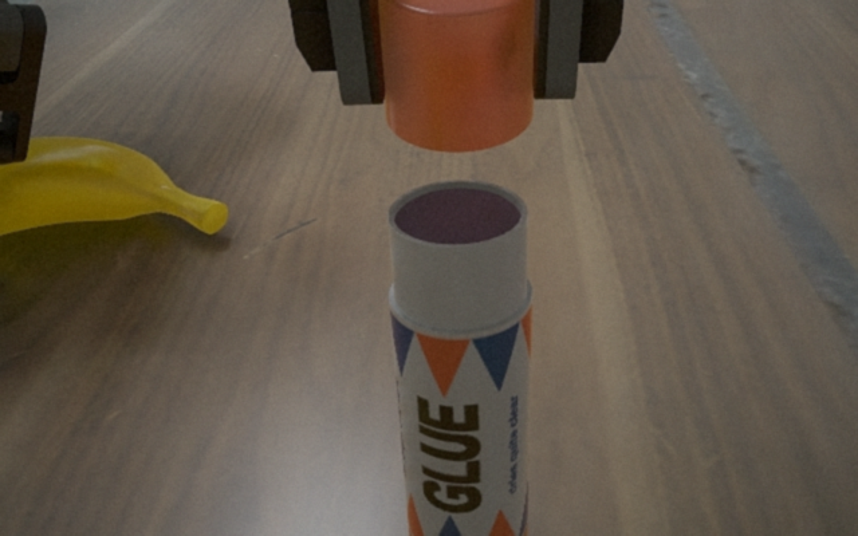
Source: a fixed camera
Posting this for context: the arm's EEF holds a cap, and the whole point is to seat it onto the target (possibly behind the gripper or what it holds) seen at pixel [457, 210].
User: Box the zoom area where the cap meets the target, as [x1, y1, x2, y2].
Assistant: [260, 0, 640, 380]
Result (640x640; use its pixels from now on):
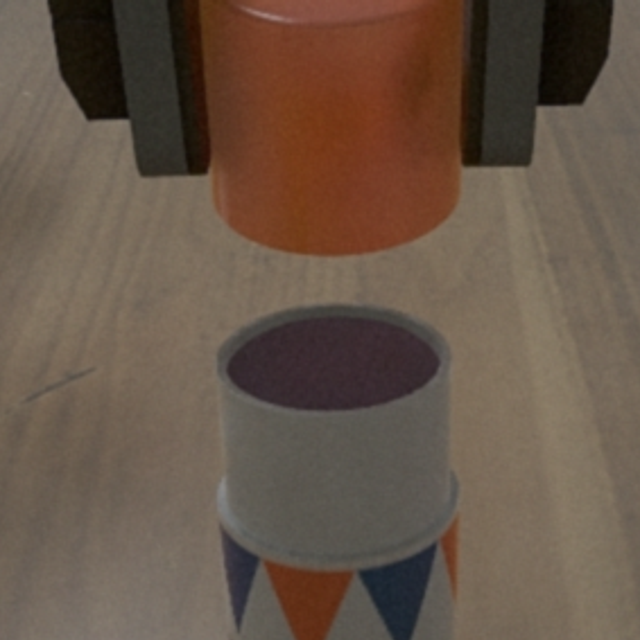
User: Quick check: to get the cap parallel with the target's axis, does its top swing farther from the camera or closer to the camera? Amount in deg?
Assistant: 8° farther
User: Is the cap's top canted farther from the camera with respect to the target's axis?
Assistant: no
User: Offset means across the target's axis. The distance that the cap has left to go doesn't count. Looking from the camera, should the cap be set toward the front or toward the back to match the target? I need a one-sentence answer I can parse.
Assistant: It should be set toward the front.
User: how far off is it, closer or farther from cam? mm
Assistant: farther, 15.8 mm
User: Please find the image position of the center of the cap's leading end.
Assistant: (336, 189)
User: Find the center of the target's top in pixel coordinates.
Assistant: (332, 354)
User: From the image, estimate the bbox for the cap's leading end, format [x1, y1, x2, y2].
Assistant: [213, 130, 460, 257]
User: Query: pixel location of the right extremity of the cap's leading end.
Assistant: (460, 185)
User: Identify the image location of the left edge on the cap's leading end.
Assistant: (212, 194)
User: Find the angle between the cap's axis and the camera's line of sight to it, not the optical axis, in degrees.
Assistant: 60
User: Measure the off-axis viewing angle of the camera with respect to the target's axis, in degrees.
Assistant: 62
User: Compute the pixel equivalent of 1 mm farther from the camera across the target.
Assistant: 4.5
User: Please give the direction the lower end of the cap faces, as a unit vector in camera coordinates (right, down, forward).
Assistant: [0.05, 0.76, 0.65]
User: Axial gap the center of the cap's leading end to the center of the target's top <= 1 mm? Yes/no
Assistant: no
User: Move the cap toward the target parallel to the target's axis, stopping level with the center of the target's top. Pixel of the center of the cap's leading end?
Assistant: (339, 288)
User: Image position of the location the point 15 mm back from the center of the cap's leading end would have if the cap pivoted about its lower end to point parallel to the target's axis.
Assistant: (332, 54)
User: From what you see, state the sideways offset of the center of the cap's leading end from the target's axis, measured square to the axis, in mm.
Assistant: 15.8
